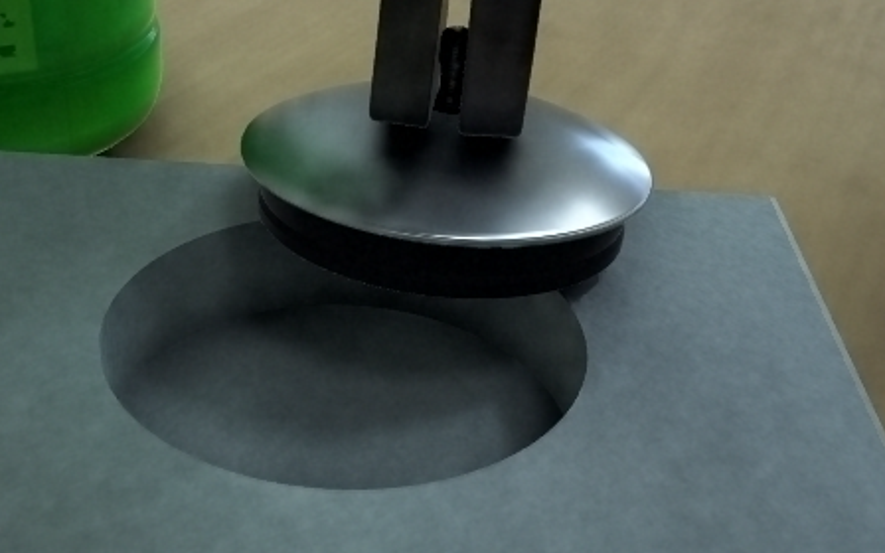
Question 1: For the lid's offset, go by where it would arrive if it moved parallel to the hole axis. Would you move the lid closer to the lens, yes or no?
Yes
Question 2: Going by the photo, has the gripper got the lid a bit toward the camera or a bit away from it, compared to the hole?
A bit away from the camera, 23 mm.
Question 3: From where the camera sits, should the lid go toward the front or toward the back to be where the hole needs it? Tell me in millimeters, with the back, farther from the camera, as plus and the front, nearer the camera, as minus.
-23 mm
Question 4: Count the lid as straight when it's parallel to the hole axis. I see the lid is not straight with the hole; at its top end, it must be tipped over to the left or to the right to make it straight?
It must be tipped to the left.
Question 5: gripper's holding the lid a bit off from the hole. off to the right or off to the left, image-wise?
to the right
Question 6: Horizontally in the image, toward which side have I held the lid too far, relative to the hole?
The right.
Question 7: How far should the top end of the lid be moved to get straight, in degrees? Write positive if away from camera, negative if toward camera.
-4°
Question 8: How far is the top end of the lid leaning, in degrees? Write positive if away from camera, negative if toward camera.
+4°
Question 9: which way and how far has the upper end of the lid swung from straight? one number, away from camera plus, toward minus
+4°
